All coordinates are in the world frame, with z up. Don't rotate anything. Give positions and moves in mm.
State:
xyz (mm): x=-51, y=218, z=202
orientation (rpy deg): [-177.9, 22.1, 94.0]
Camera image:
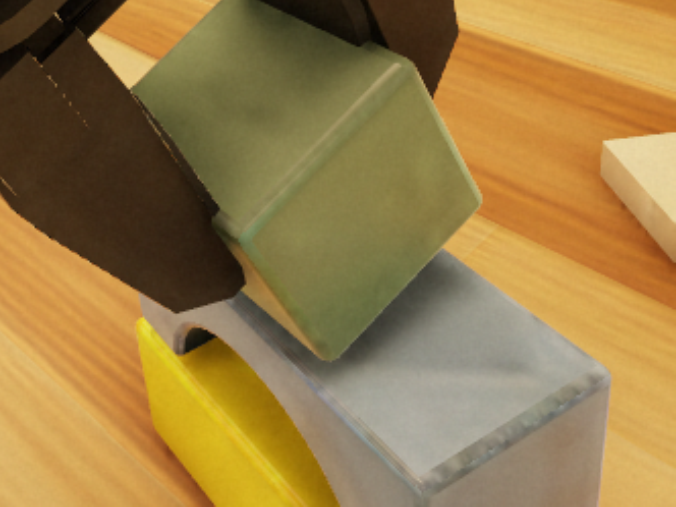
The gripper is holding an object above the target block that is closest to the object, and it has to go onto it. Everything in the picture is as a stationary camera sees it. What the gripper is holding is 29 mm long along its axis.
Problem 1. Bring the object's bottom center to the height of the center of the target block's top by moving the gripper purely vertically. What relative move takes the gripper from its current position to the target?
x=0, y=0, z=-7
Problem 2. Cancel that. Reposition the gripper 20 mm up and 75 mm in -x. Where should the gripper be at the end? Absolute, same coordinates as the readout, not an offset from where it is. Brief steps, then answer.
Now at x=-51, y=218, z=202
Move by x=-75, y=0, z=20
x: -51 - 75 = -126
y: 218 + 0 = 218
z: 202 + 20 = 222
Answer: x=-126, y=218, z=222
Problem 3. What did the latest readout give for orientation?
[-177.9, 22.1, 94.0]
